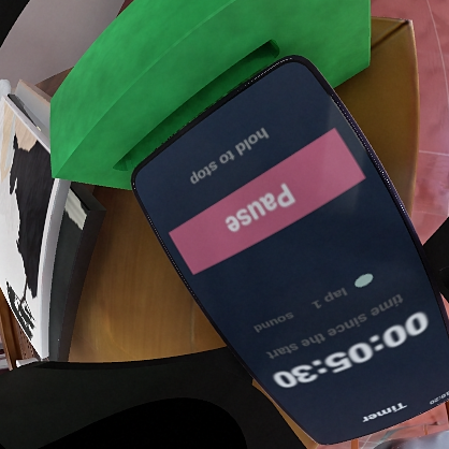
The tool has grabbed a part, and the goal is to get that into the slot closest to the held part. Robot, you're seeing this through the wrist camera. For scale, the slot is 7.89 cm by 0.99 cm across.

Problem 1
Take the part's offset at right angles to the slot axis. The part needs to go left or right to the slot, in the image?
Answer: Left
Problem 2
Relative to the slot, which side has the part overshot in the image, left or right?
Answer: Right
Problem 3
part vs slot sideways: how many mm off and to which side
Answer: 5 mm, right
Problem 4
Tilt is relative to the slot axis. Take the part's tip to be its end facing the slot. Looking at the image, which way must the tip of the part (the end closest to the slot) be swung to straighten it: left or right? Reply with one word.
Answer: right
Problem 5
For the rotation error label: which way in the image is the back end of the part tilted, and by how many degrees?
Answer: Right, 5.0°
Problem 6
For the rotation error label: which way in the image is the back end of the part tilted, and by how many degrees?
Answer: Right, 5.0°
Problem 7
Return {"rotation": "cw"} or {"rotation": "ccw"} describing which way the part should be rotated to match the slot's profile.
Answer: {"rotation": "ccw"}
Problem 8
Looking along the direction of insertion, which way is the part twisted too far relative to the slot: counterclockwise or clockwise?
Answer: clockwise
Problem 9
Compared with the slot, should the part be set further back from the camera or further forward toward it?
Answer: Further back
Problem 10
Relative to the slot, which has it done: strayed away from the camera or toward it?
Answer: toward
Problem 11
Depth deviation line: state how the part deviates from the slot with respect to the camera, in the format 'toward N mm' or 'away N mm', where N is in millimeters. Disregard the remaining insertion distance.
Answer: toward 2 mm
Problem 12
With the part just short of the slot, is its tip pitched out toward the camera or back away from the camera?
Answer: Out toward the camera
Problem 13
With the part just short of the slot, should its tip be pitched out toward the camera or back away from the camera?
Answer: Back away from the camera
